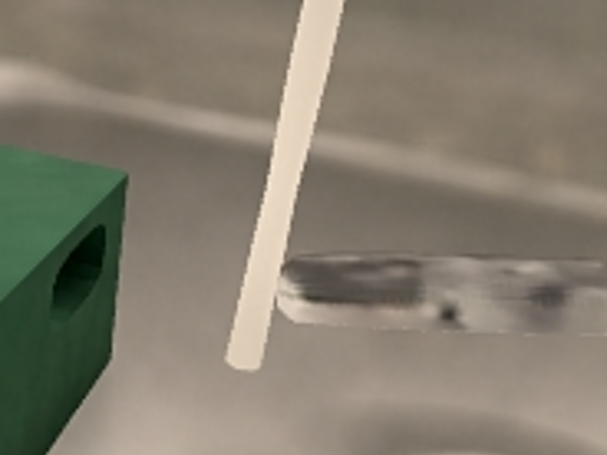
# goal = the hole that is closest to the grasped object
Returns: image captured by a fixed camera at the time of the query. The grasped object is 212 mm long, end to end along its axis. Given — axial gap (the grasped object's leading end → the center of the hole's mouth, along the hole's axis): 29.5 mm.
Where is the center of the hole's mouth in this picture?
(79, 275)

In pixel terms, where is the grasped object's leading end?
(279, 285)

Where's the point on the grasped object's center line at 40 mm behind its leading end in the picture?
(538, 294)

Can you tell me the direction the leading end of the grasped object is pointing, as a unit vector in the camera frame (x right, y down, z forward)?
[-0.99, -0.01, 0.14]

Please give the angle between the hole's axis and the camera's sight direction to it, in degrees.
72 deg

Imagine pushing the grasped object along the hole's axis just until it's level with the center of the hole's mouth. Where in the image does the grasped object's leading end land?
(106, 245)

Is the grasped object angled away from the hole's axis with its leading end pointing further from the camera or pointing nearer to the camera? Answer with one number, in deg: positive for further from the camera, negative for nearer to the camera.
0

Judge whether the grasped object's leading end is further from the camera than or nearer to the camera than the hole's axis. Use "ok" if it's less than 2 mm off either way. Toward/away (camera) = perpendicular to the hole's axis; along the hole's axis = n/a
Further

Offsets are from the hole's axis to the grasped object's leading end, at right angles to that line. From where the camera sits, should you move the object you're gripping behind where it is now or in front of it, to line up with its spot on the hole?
In front
